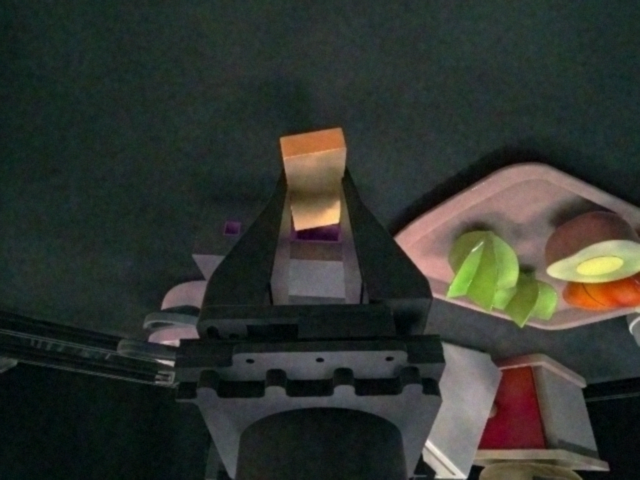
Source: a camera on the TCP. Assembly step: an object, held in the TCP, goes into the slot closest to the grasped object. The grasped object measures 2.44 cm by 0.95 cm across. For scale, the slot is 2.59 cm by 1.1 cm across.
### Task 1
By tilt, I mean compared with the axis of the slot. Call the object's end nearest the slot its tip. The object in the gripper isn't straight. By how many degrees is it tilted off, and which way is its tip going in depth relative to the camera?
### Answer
10.8°, tip away from the camera

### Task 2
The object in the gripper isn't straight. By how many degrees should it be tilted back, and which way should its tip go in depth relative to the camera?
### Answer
10.8°, tip toward the camera

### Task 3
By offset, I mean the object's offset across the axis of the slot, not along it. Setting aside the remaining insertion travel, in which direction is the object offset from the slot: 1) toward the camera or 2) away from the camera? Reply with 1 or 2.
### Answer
1

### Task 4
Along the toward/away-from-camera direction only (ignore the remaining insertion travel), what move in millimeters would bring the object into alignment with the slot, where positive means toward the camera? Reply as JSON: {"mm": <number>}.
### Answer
{"mm": -3}

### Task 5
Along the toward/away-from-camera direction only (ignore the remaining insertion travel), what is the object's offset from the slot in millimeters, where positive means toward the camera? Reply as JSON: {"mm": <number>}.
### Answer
{"mm": 3}

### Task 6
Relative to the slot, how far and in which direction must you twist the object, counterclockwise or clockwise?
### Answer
Twist it 14.4° clockwise.

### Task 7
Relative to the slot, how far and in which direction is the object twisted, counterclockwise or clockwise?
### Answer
It's twisted 14.4° counterclockwise.

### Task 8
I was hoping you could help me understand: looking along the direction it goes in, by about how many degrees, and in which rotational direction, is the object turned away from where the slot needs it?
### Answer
14.4° counterclockwise

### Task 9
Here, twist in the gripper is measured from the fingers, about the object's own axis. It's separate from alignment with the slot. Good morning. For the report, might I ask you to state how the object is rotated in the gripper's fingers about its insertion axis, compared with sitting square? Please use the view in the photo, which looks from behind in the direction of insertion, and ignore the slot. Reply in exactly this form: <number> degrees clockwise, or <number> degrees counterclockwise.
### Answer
9.9 degrees counterclockwise

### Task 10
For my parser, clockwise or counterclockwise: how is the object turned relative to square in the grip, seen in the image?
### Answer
counterclockwise
